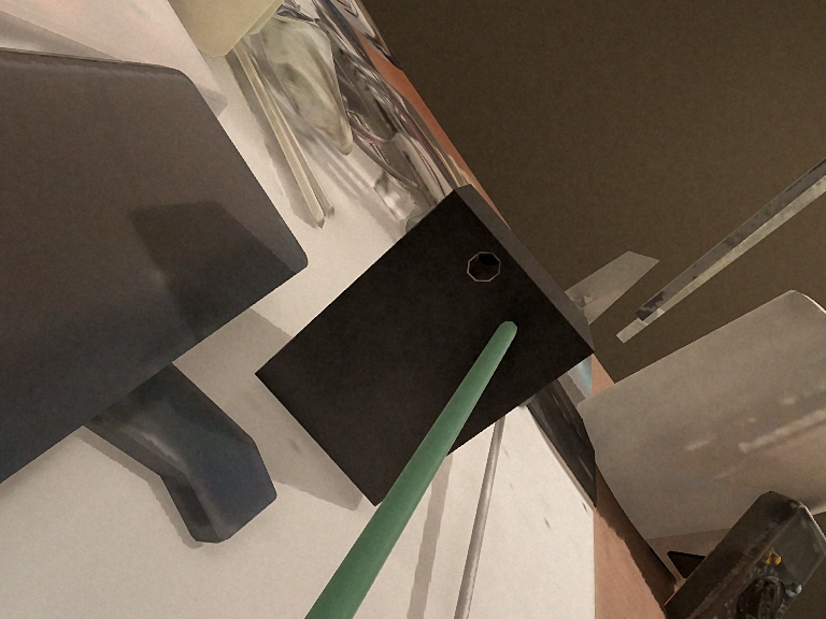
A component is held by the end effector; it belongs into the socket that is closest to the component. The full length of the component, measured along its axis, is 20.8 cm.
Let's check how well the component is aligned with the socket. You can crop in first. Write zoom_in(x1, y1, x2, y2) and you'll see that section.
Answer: zoom_in(420, 240, 620, 440)
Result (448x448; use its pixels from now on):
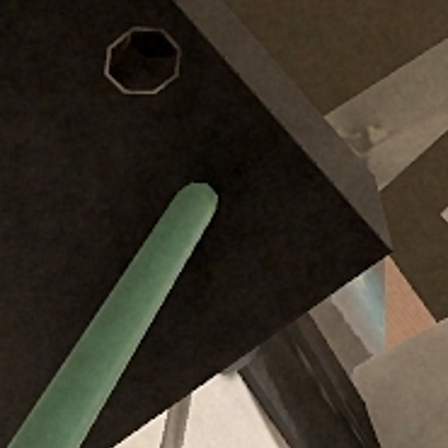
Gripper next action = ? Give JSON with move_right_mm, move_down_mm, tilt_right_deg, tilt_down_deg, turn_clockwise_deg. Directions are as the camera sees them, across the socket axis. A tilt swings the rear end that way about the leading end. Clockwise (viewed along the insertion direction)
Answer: {"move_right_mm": -7.5, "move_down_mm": -16.1, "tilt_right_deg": 10, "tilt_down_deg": -7, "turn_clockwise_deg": 0}
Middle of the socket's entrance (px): (142, 62)
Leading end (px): (196, 200)
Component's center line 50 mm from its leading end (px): (58, 428)
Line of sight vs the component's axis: 27°
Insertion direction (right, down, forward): [0.23, -0.26, 0.94]
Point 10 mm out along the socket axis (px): (133, 78)
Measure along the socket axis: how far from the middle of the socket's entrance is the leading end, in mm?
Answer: Hard to tell when looking along the axis: roughly 0 to 7 mm. A look from the side would help.
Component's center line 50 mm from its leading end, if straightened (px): (155, 376)
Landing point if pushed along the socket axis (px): (198, 192)
